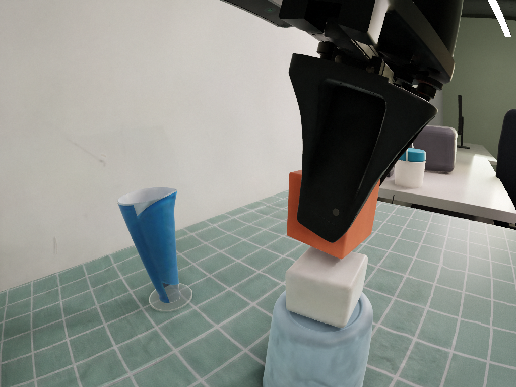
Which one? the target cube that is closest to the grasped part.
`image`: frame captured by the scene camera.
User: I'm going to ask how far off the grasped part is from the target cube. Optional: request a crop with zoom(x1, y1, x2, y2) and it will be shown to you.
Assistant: zoom(250, 180, 410, 340)
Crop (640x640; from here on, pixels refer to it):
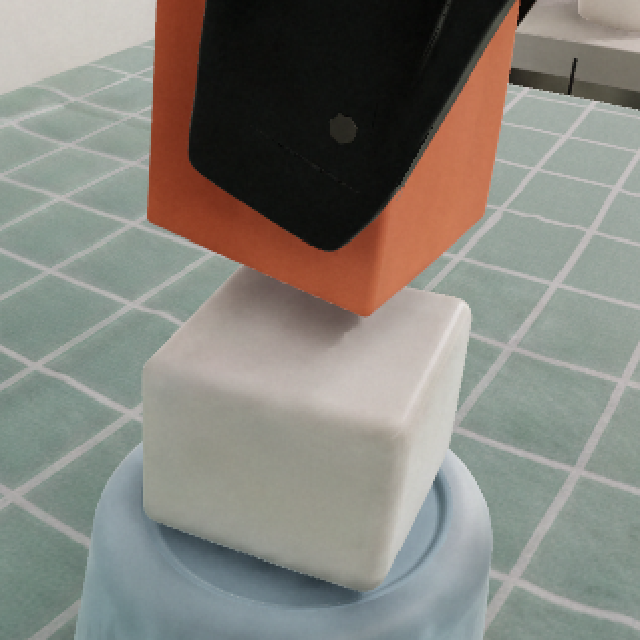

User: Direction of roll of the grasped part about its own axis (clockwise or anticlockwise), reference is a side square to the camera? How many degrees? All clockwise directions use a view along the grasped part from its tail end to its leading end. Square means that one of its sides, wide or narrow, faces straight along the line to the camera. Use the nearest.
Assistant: Clockwise, 29°

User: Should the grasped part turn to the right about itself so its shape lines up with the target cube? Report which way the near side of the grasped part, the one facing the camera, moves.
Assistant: Yes

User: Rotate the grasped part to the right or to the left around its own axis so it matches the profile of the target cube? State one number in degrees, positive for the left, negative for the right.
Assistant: -12

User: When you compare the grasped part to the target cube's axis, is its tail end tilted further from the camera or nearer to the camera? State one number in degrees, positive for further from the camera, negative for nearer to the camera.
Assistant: -1

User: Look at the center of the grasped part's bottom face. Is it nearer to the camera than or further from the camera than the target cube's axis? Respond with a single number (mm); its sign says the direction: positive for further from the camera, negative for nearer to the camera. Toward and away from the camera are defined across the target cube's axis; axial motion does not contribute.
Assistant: 16.6

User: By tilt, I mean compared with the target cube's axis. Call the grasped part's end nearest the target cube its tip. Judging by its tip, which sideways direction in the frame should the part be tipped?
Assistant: Right

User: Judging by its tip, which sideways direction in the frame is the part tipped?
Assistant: Left
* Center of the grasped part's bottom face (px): (321, 222)
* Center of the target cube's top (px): (317, 328)
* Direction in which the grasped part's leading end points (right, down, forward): [0.00, 0.95, 0.32]
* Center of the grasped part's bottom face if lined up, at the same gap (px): (321, 282)
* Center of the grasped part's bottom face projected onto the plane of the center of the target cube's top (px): (319, 264)
